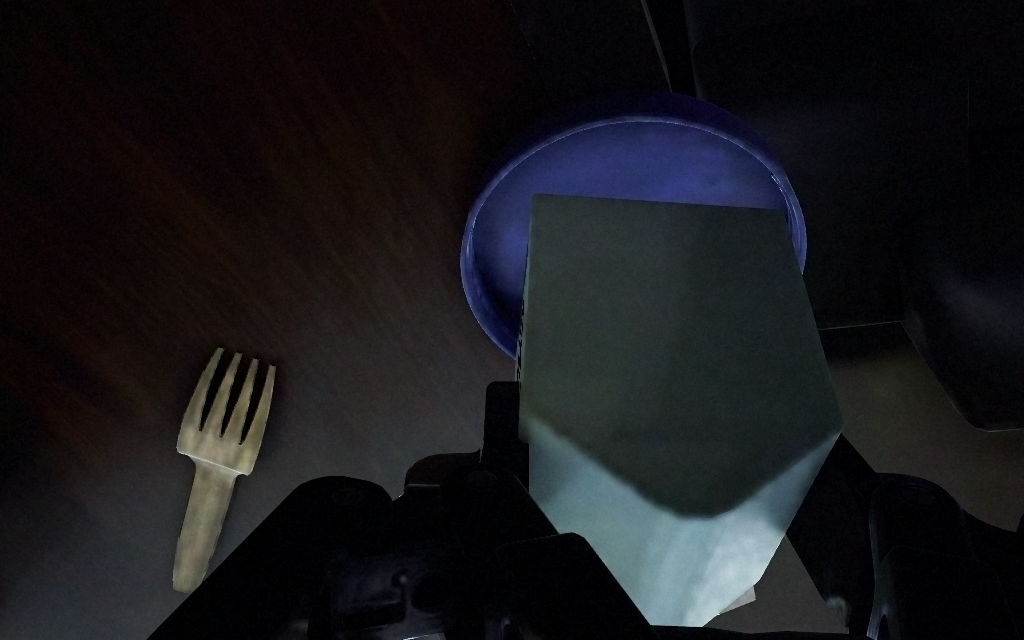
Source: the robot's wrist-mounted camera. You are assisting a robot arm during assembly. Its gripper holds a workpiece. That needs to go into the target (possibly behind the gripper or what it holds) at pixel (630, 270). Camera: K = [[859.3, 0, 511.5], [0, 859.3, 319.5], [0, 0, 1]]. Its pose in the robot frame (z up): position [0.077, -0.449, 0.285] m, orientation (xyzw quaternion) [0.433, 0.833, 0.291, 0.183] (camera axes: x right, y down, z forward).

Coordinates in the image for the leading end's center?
(637, 290)
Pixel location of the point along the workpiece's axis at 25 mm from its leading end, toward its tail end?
(645, 376)
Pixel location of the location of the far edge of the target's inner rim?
(641, 388)
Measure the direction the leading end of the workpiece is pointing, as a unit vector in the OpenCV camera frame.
[0.03, -0.72, 0.70]
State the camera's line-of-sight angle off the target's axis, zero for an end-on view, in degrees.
37
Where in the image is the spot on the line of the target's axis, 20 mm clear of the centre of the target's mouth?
(634, 317)
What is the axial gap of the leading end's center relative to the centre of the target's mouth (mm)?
39.0
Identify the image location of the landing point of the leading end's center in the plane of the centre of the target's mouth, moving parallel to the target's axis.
(628, 196)
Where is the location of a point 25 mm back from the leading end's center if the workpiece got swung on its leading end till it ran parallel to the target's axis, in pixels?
(644, 367)
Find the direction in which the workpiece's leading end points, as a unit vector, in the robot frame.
[-0.07, -0.07, -1.00]
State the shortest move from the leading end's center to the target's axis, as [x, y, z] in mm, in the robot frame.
[18.1, 15.3, 0.0]
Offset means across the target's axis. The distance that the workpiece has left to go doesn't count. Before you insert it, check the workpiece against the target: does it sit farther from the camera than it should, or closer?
Closer
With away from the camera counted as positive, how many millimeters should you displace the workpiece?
23.7 mm
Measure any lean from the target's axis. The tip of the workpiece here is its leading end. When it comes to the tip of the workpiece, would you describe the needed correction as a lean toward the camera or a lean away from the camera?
Away
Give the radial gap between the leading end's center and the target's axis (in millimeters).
23.7
